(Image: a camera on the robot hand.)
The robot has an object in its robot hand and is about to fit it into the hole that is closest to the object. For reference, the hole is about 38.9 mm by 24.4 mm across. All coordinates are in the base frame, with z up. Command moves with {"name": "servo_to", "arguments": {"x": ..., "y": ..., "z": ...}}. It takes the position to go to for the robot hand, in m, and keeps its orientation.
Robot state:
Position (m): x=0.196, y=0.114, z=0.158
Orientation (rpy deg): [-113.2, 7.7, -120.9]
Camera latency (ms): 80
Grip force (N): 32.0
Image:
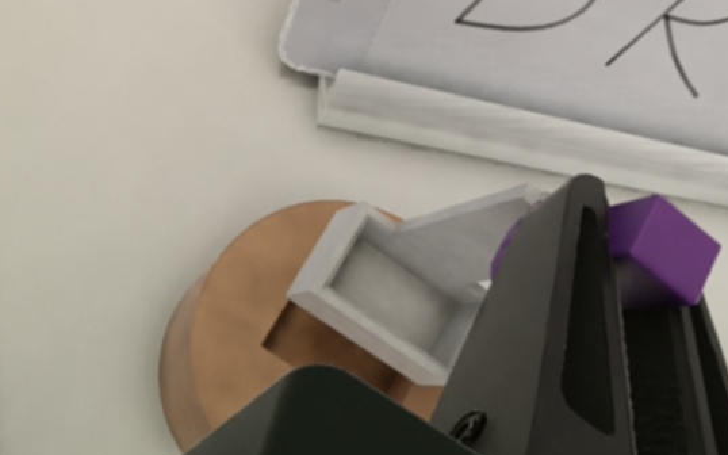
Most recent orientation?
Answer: [-113.2, 7.7, -120.9]
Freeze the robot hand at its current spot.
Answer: {"name": "servo_to", "arguments": {"x": 0.196, "y": 0.114, "z": 0.158}}
